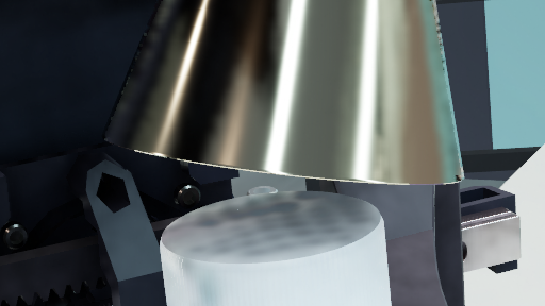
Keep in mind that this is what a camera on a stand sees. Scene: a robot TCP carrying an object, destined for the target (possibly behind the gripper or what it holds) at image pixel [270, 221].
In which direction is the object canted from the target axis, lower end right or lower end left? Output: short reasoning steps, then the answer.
Lower end at [282, 156]
20 mm back along its center line: [298, 18]
If it were straight, that would be at [269, 20]
The difference has a component of 29.4 px right
At about 7.04 px/mm, that's 29.4 / 7.04 = 4.2 mm
Its top leans asin(4.2 / 20) = 12° that way, so its lower end points left
So: Left
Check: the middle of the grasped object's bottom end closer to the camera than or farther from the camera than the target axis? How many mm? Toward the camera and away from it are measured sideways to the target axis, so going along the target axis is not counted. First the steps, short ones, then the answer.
Lower end at [282, 156], target at [270, 221]
Gap along the axis ≈ 11.6 mm
Pushed straight on, it lands at [290, 231]
Its miss has a component of 12.7 px closer to the camera
Scale that way ≈ 2.13 px/mm
Offset = 12.7 / 2.13 = 6.0 mm
So: 6.0 mm closer
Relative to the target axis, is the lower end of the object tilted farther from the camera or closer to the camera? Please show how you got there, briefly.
If it were straight, the object would be seen about 74° from end-on
It's seen about 85° from end-on
Its top leans 85 - 74 = 11° farther from the camera, so its lower end points closer to the camera
So: Closer
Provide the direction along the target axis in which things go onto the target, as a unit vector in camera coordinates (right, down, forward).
[0.09, 0.95, 0.31]
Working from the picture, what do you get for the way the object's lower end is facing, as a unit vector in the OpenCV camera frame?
[-0.11, 0.98, 0.13]
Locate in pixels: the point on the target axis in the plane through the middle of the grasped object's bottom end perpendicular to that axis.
[263, 146]
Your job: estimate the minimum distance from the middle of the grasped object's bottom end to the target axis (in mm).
6.6
